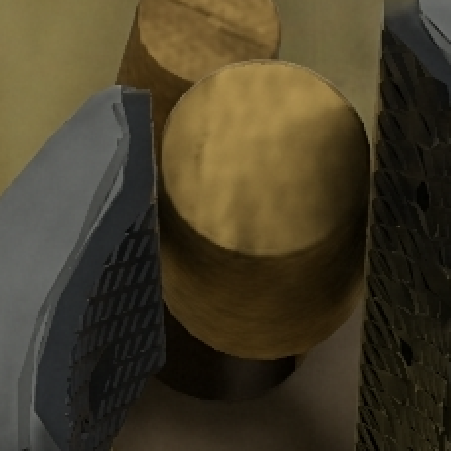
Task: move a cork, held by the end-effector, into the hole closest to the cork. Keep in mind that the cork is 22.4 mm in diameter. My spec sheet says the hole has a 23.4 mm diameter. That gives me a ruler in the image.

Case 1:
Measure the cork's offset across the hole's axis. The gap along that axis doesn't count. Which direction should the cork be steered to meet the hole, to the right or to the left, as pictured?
It should be steered to the left.

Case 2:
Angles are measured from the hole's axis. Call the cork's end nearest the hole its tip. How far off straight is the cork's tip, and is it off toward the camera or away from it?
8.1°, away from the camera

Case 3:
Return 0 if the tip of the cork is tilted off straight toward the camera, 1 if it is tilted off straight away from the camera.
1

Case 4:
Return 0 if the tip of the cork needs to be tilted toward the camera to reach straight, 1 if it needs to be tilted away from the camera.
0

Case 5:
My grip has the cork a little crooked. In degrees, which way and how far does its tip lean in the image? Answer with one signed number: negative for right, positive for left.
-5.5°

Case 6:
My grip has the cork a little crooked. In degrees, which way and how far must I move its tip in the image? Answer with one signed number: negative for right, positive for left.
5.5°

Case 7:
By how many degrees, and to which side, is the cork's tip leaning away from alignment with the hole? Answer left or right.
5.5 degrees, right
